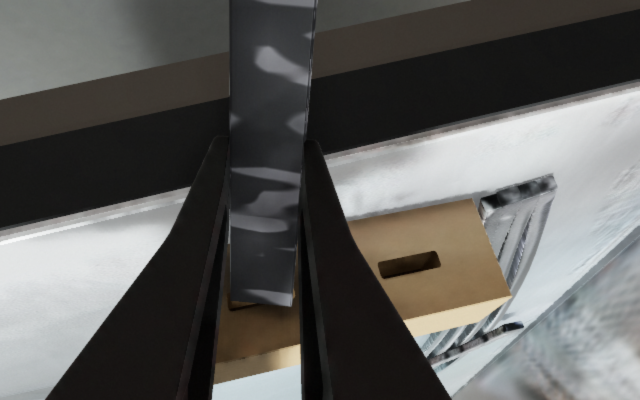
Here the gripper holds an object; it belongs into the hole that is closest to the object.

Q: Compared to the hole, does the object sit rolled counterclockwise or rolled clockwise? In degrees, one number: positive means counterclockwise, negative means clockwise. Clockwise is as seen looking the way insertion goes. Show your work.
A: Across its leading end, its midline runs from (230, 297) to (292, 303)
Matched to the hole, that would run from (230, 305) to (291, 295)
So it's rolled about 20° clockwise
Final answer: -20
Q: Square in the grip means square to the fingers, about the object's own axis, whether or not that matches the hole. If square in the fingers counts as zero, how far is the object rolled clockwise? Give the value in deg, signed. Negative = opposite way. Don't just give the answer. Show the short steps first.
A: Across its leading end, its midline runs from (230, 297) to (292, 303)
Square in the fingers, that would run from (230, 299) to (292, 301)
So it's rolled about 6° clockwise
Final answer: 6
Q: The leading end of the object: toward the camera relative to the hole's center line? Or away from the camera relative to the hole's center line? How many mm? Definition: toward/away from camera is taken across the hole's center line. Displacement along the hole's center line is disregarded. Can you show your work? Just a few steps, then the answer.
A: Leading end at (261, 300), hole at (260, 295)
Gap along the axis ≈ 3.6 mm
Pushed straight in, it lands at (261, 303)
Its miss has a component of 8.2 px toward the camera
Scale that way ≈ 3.26 px/mm
Offset = 8.2 / 3.26 = 2.5 mm
Final answer: 2.5 mm toward
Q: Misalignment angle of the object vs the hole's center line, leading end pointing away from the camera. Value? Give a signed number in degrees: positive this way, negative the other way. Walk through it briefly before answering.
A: Leading end at (261, 300)
50 mm back along its center line: (267, 161)
If it were straight, that would be at (266, 231)
The difference has a component of 78.3 px away from the camera
At about 3.93 px/mm, that's 78.3 / 3.93 = 19.9 mm
Its rear end leans asin(19.9 / 50) = 23° that way, so its leading end points toward the camera
Final answer: -23
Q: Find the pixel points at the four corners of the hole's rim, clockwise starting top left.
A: (225, 293), (291, 279), (296, 297), (228, 312)
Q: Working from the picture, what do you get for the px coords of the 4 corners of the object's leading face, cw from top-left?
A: (231, 292), (292, 298), (291, 308), (229, 301)
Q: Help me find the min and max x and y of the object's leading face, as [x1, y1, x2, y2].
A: [229, 292, 292, 308]
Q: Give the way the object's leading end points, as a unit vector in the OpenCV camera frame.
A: [-0.09, 0.77, 0.63]
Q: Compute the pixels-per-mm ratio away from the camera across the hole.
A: 3.2
